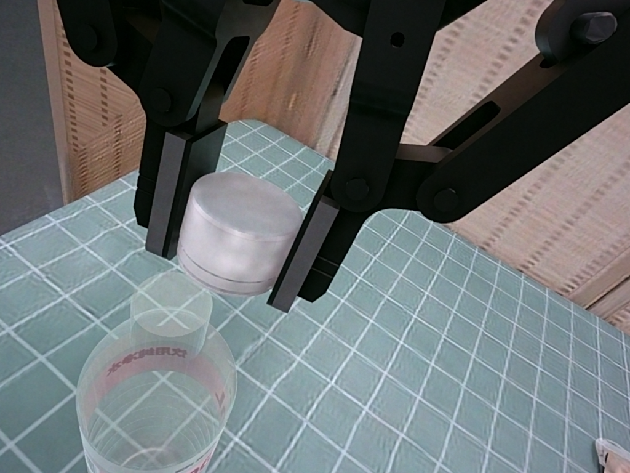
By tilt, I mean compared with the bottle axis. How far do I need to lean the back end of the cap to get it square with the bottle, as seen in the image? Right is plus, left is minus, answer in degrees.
-4°
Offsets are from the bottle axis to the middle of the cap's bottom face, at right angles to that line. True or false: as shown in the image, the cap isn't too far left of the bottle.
True
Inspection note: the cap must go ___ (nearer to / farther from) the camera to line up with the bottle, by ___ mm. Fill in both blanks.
Farther from, 2.4 mm
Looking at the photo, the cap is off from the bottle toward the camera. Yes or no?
Yes
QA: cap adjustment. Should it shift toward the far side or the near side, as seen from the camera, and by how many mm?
Far side, 2.4 mm
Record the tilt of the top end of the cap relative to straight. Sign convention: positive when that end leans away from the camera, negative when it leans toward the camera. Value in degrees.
9°
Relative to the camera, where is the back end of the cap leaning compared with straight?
Away from the camera
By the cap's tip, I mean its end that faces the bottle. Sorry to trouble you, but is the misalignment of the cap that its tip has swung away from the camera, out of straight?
No
